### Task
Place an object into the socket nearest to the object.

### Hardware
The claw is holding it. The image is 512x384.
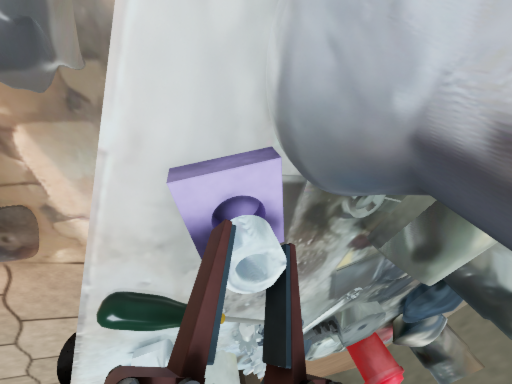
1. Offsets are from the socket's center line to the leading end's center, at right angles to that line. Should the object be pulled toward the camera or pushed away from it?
pulled
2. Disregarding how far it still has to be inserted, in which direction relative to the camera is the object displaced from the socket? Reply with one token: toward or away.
away
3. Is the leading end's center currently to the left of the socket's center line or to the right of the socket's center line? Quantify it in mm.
right, 0.1 mm
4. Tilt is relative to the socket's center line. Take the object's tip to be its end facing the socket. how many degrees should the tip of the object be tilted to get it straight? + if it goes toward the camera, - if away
+10°
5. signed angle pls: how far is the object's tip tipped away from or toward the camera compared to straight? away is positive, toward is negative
+10°
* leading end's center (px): (245, 238)
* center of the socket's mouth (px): (239, 218)
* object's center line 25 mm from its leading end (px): (253, 266)
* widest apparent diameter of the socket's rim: 55 px
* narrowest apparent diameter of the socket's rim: 40 px
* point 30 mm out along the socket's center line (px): (248, 249)
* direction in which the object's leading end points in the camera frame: [-0.23, -0.41, 0.88]
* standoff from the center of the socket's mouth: 17.7 mm
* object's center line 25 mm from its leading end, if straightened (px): (254, 271)
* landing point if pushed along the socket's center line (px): (240, 221)
